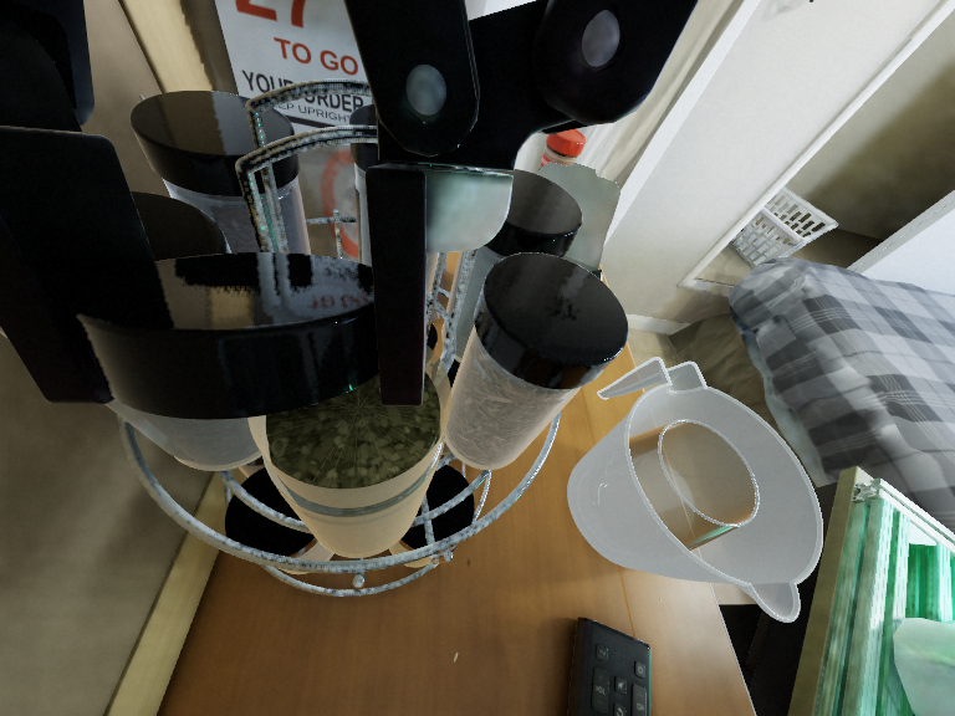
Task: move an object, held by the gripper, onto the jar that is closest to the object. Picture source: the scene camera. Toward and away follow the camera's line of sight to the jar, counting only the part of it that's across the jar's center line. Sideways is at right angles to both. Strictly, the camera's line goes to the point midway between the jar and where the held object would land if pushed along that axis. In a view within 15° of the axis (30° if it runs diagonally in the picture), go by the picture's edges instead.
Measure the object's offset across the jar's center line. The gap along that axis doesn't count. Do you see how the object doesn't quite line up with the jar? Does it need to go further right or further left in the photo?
It needs to go further right.

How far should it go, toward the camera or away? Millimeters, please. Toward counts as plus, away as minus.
+10 mm

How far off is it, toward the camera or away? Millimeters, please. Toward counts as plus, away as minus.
-10 mm

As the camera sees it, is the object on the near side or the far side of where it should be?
the far side

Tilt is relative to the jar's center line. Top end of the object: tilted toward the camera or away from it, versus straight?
Away

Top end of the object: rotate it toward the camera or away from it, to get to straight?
Toward
